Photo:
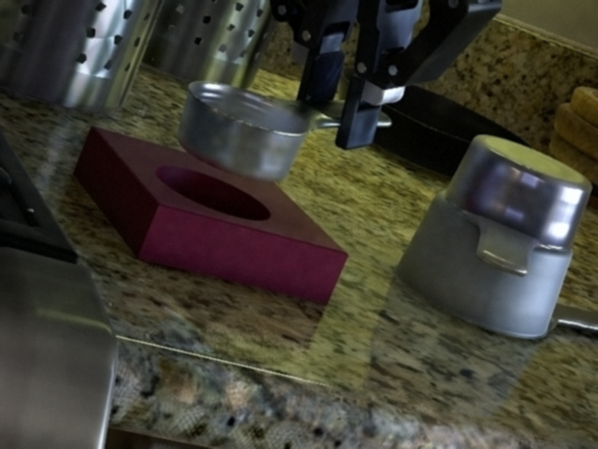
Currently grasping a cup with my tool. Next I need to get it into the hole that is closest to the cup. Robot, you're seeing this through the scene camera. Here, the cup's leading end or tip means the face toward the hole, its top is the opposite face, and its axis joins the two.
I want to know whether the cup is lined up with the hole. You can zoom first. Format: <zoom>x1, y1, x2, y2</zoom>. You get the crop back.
<zoom>90, 50, 320, 280</zoom>
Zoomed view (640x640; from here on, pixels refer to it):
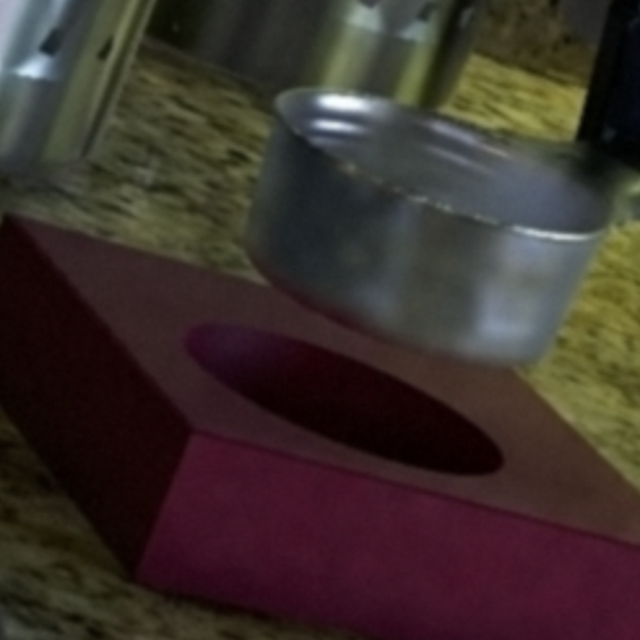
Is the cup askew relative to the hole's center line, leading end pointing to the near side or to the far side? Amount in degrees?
far side, 3°
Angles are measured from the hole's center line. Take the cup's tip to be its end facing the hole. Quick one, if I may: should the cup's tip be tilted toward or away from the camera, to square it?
Toward
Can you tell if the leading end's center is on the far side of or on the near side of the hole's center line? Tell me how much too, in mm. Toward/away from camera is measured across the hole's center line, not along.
far side, 4 mm
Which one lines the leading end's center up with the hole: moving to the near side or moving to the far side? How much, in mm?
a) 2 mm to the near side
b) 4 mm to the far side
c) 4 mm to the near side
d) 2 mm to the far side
c
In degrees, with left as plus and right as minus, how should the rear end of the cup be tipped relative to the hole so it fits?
-2°
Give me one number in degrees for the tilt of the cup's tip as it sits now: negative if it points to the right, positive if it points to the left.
-2°
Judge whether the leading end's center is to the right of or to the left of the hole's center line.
right
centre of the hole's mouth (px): [343, 398]
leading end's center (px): [393, 302]
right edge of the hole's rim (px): [503, 463]
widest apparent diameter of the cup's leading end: 323 px
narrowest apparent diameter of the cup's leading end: 87 px
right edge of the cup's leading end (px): [545, 358]
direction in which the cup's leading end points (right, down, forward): [-0.34, 0.89, 0.29]
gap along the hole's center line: 18 mm
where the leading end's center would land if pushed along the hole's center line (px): [354, 397]
